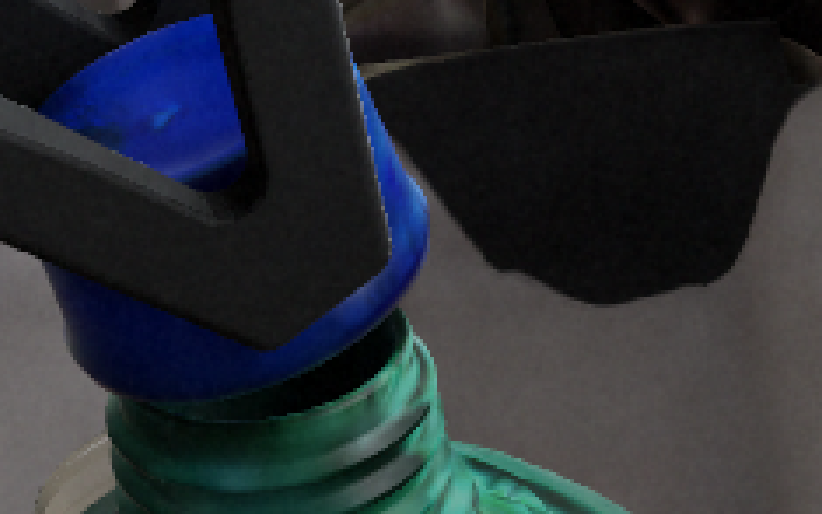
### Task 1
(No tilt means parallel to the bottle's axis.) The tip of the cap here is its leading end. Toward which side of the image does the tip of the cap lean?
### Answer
Right
